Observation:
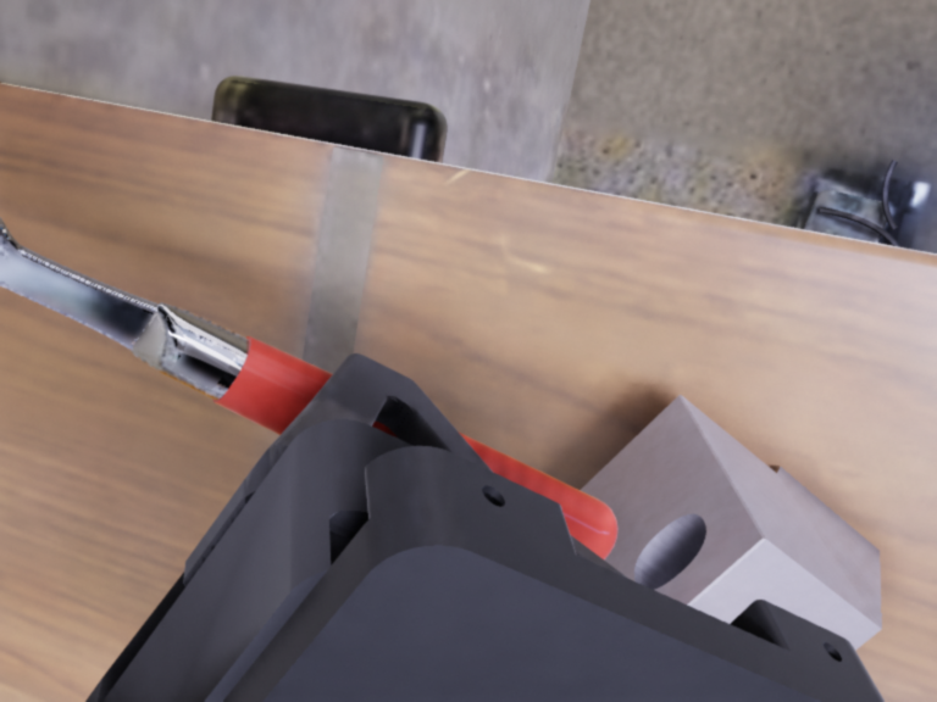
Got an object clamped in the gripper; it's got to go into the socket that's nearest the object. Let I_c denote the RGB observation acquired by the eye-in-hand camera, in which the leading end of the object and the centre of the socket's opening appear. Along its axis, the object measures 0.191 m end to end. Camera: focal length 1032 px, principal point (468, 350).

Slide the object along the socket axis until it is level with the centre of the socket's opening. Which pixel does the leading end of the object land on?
(642, 576)
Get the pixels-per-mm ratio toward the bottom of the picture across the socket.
4.8
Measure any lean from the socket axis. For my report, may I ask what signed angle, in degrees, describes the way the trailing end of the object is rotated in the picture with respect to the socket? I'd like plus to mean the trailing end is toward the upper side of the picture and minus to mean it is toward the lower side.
-8°
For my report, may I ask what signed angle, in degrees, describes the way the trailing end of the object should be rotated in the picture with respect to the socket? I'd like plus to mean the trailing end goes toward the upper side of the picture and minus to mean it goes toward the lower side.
+8°
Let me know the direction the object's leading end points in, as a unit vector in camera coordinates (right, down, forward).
[0.79, 0.44, 0.42]
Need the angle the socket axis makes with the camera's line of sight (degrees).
54 degrees
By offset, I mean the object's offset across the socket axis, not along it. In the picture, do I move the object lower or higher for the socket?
Move it higher in the picture.
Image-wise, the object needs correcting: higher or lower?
Higher
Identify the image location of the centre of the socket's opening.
(669, 552)
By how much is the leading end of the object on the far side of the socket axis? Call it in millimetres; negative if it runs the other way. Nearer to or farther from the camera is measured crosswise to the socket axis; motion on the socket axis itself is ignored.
2.8
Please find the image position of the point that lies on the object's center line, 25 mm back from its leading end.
(509, 502)
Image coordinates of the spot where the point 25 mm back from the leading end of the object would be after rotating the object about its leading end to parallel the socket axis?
(515, 485)
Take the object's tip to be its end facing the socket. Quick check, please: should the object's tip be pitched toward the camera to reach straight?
Yes
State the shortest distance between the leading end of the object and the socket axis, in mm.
8.0 mm
